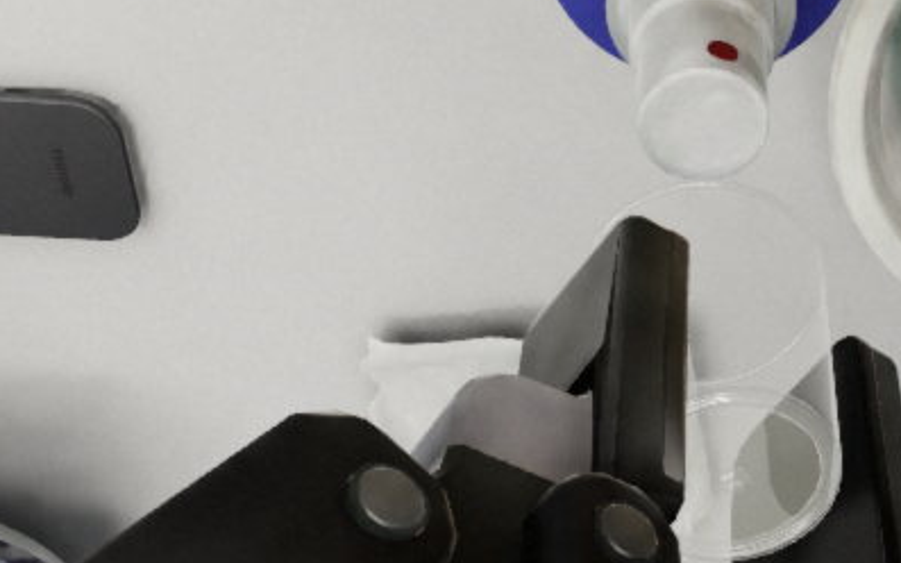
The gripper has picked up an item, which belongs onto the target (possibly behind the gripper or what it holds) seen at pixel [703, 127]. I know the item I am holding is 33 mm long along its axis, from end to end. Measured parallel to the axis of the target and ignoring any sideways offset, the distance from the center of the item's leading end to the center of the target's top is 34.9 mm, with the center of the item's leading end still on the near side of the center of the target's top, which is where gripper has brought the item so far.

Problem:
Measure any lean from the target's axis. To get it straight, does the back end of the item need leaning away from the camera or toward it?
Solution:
Away from the camera

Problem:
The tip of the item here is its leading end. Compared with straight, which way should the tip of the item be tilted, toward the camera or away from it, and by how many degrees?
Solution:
Toward the camera, 6°

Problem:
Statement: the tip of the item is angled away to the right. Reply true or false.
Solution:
false

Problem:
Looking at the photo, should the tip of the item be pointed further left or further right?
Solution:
It should be pointed further right.

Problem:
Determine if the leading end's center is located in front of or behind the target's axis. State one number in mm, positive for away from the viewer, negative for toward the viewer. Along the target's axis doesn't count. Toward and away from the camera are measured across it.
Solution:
-2

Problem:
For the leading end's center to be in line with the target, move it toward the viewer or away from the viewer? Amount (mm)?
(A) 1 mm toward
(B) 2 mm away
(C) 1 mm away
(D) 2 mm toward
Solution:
B
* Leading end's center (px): (702, 286)
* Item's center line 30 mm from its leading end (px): (728, 460)
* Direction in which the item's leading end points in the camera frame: [-0.10, -0.58, 0.81]
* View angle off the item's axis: 34°
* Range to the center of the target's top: 18.9 cm
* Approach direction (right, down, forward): [-0.03, -0.67, 0.75]
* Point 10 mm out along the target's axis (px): (703, 172)
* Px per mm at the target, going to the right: 7.7
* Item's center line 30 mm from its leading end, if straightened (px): (705, 485)
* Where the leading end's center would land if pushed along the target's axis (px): (699, 114)
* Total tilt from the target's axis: 7°
